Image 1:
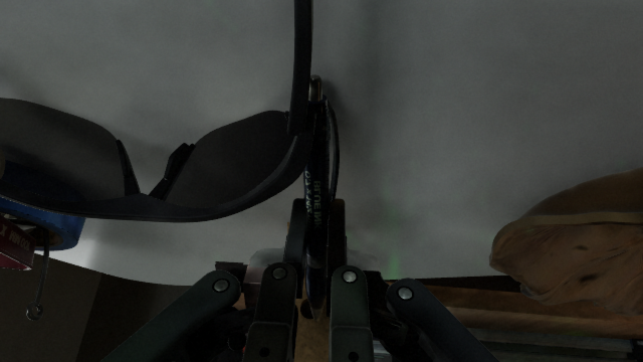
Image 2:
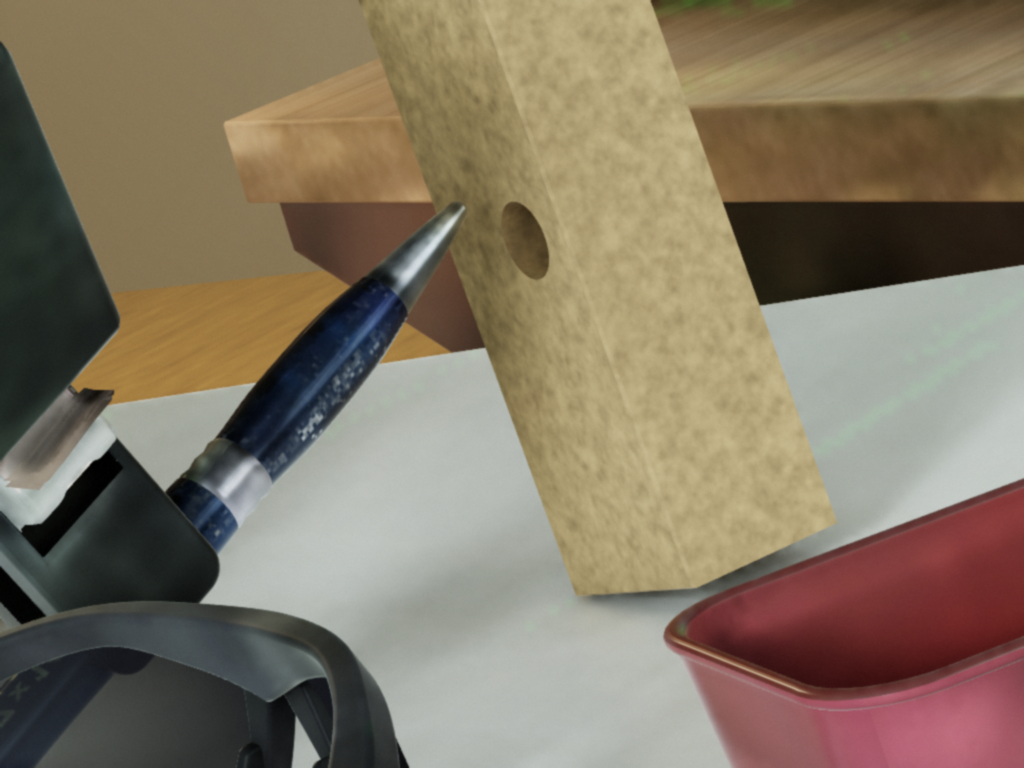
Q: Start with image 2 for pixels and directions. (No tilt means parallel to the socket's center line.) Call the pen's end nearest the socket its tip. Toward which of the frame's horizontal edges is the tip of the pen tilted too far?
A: Toward the top edge
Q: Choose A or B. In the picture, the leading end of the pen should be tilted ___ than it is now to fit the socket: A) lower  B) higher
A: A
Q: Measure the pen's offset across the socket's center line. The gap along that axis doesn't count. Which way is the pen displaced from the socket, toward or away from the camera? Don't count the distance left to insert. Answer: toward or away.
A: away
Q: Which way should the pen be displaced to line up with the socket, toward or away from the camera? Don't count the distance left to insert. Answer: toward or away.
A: toward
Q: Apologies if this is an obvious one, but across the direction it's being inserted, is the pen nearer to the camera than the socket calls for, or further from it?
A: further
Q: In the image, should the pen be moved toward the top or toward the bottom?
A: Bottom
